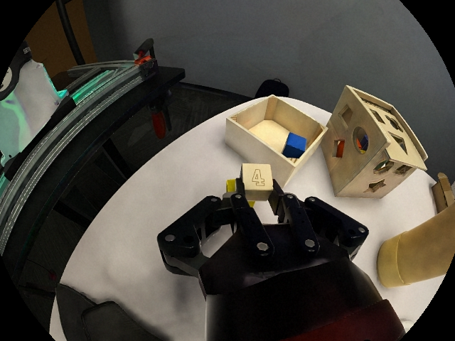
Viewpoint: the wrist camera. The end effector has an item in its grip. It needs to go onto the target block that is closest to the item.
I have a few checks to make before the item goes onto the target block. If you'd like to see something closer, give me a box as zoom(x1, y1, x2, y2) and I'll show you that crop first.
zoom(200, 150, 300, 250)
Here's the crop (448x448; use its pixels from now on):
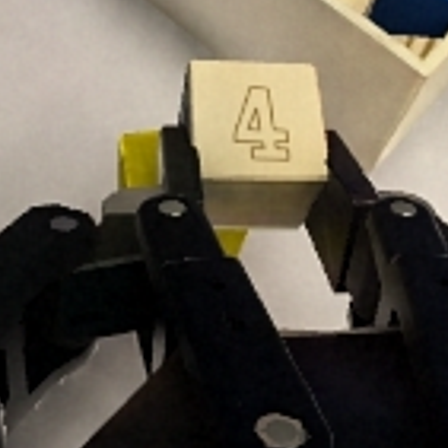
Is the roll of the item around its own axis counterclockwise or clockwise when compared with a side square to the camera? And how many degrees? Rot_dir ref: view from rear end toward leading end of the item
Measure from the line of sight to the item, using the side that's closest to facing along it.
21° counterclockwise
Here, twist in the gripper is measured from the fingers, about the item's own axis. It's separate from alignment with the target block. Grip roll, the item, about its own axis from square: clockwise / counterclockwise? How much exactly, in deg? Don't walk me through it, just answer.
0°
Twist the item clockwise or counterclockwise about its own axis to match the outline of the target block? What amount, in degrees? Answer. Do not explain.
9° counterclockwise
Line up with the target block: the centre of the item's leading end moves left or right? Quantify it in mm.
12.6 mm left
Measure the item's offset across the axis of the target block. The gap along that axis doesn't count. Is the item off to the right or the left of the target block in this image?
The right
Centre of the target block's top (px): (185, 176)
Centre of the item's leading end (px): (237, 175)
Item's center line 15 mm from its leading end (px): (247, 146)
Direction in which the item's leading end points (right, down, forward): [-0.03, 0.54, 0.84]
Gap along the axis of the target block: 5.6 mm
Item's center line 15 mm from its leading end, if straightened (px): (247, 144)
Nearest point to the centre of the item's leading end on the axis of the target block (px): (187, 165)
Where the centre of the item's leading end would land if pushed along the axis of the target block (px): (234, 186)
